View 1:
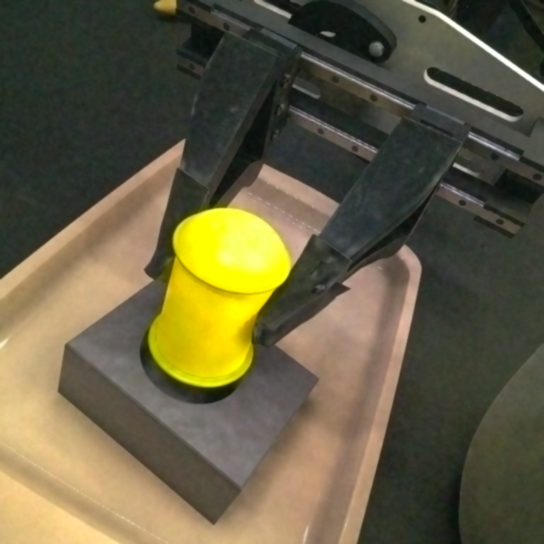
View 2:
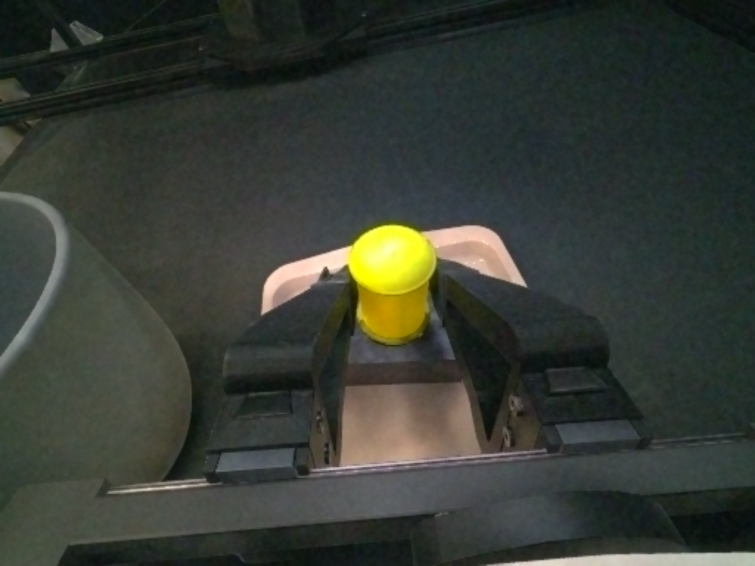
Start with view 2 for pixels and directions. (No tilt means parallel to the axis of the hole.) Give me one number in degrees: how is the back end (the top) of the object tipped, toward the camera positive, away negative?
+2°
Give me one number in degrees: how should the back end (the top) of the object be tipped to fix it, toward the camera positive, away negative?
-2°
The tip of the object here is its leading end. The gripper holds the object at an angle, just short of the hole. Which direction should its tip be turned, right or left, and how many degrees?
Right, 4 degrees
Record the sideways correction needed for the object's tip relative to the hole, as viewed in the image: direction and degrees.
Right, 4°
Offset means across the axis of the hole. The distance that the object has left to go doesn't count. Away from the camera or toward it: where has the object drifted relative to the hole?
Toward it
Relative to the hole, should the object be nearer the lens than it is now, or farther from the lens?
Farther
